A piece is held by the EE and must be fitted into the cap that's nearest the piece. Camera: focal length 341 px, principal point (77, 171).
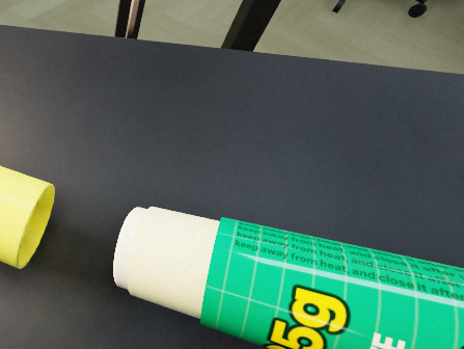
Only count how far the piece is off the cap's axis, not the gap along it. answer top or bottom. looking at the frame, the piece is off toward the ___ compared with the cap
top

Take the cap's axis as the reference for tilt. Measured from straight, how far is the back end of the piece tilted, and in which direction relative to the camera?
19°, toward the camera

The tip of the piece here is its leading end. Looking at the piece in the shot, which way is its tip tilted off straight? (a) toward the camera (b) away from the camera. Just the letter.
b

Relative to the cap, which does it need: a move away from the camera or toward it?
away

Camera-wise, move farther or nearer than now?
Farther

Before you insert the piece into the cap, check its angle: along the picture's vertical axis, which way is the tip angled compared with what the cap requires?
Down

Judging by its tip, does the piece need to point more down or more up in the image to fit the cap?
up
